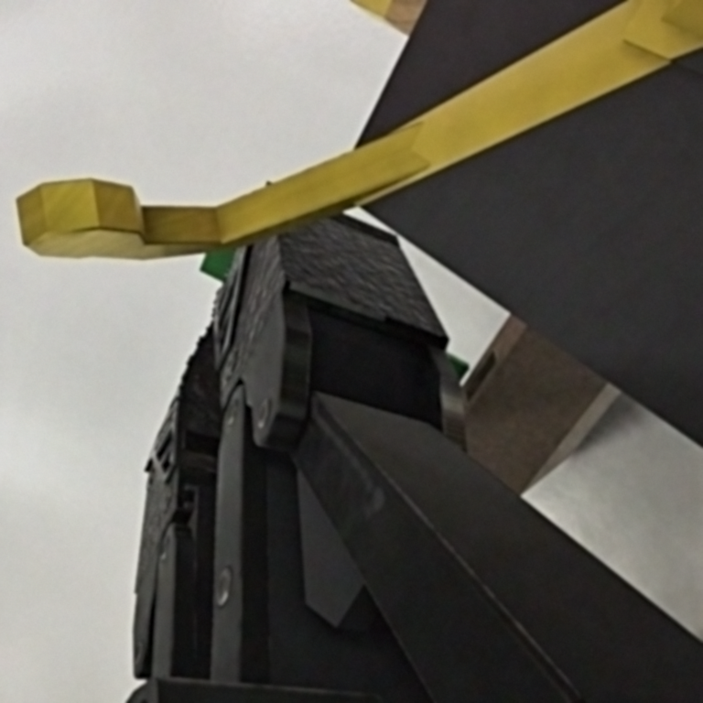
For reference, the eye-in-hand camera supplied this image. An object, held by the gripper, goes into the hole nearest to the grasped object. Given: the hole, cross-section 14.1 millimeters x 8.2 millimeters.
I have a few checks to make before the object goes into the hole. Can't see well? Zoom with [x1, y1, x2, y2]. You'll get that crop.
[410, 310, 530, 430]
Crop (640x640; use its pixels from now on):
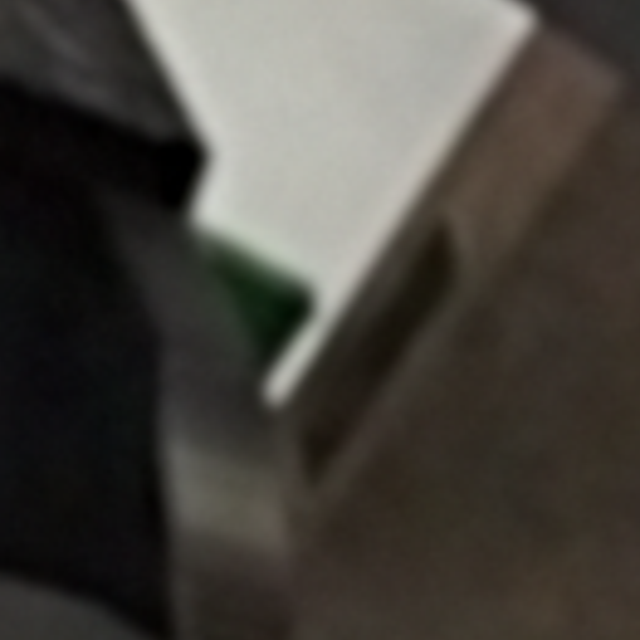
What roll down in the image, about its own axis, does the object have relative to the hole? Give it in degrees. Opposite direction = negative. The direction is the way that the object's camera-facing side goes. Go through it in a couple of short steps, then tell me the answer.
Across its leading end, its midline runs from (221, 443) to (323, 296)
Matched to the hole, that would run from (222, 447) to (323, 293)
So it's rolled about 5° down in the image
Final answer: 5
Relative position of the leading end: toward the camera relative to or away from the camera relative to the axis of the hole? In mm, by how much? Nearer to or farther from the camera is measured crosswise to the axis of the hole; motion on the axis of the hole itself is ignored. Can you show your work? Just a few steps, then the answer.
Leading end at (272, 371), hole at (375, 355)
Gap along the axis ≈ 1.6 mm
Pushed straight in, it lands at (298, 385)
Its miss has a component of 52.7 px away from the camera
Scale that way ≈ 5.61 px/mm
Offset = 52.7 / 5.61 = 9.4 mm
Final answer: away, 9.4 mm
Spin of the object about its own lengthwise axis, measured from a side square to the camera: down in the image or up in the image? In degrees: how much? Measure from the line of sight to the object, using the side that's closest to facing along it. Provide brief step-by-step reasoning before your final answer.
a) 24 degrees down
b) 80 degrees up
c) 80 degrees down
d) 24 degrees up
Across its leading end, its midline runs from (221, 443) to (323, 296)
Square to the camera, that would run from (227, 456) to (317, 285)
So it's rolled about 24° down in the image
Final answer: a
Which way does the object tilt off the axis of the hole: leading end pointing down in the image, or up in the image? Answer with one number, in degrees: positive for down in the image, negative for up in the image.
-1
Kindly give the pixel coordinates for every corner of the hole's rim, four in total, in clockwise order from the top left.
(444, 208), (464, 271), (304, 505), (292, 432)
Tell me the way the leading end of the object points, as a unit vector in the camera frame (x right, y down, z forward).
[0.89, 0.45, 0.09]
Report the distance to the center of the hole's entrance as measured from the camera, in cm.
16.4 cm
